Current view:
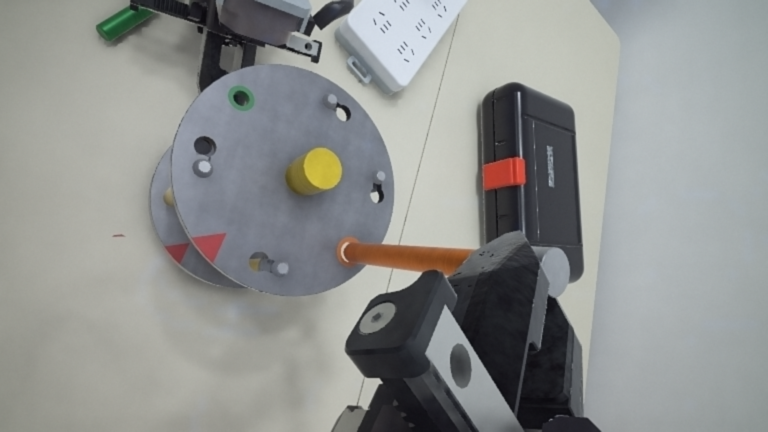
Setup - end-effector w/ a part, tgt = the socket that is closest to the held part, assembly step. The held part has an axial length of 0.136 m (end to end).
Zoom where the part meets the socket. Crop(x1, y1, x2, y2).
crop(310, 210, 410, 310)
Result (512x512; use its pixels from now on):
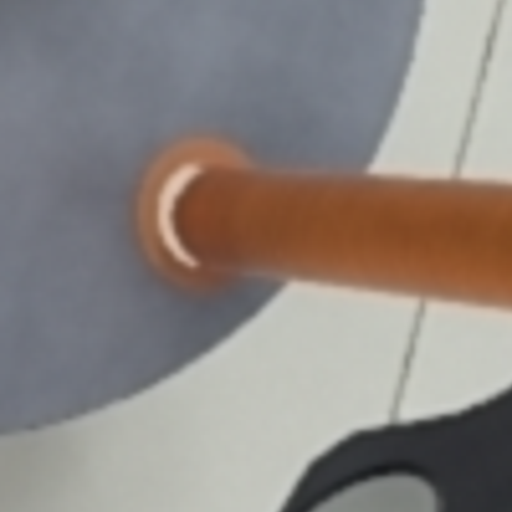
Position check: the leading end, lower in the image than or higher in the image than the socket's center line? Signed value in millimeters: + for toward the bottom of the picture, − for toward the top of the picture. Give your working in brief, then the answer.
Leading end at x=202, y=216, socket at x=205, y=214
Gap along the axis ≈ 2.5 mm
Pushed straight in, it lands at x=192, y=216
Its miss has a component of 1.6 px toward the bottom of the picture
Scale that way ≈ 8.44 px/mm
Offset = 1.6 / 8.44 = 0.2 mm
=> 0.2
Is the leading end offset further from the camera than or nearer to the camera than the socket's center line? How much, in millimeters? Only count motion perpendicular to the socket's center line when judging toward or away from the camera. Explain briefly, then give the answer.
Leading end at x=202, y=216, socket at x=205, y=214
Gap along the axis ≈ 2.5 mm
Pushed straight in, it lands at x=192, y=216
Its miss has a component of 13.2 px nearer to the camera
Scale that way ≈ 7.3 px/mm
Offset = 13.2 / 7.3 = 1.8 mm
=> 1.8 mm nearer
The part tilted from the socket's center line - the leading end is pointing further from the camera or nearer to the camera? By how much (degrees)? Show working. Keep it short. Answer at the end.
Leading end at x=202, y=216
50 mm back along its center line: x=453, y=240
If it were straight, that would be at x=460, y=199
The difference has a component of 9.5 px nearer to the camera
At about 8.15 px/mm, that's 9.5 / 8.15 = 1.2 mm
Its rear end leans asin(1.2 / 50) = 1° that way, so its leading end points further from the camera
=> 1° further
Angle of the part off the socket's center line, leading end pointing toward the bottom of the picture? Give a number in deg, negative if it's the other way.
-5
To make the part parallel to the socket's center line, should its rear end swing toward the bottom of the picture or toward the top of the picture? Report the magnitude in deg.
5° up
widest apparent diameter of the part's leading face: 84 px
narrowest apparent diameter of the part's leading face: 72 px
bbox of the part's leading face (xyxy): [165, 174, 238, 257]
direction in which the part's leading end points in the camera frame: [-0.56, 0.03, 0.83]
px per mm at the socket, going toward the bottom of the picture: 8.4
